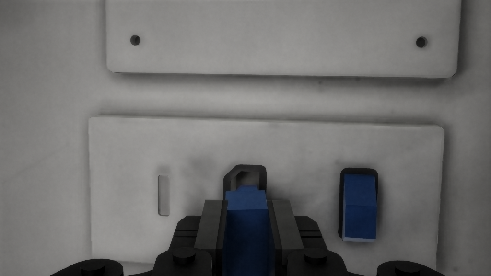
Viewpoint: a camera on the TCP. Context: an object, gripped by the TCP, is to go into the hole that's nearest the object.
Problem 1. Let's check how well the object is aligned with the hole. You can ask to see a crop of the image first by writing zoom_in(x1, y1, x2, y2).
zoom_in(190, 150, 310, 270)
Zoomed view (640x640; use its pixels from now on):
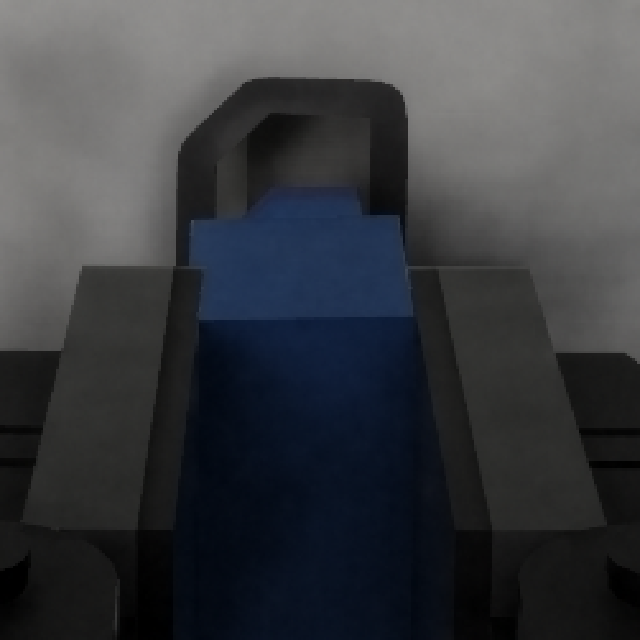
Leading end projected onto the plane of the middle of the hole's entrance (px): (300, 318)
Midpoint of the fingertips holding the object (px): (306, 484)
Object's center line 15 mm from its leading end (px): (299, 418)
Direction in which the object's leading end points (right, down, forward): [-0.01, -0.22, 0.98]
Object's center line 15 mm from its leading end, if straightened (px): (252, 396)
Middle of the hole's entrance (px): (290, 261)
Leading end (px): (296, 325)
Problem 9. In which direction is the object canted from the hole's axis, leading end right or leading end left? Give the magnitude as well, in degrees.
10° left
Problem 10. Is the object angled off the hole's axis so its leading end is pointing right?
No
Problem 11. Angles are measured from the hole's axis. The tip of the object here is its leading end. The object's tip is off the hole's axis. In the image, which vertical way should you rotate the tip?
Down
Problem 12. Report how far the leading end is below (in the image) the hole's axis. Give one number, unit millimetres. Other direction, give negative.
3.6
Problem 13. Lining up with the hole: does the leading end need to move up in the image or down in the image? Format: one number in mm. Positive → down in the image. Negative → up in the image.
-3.6
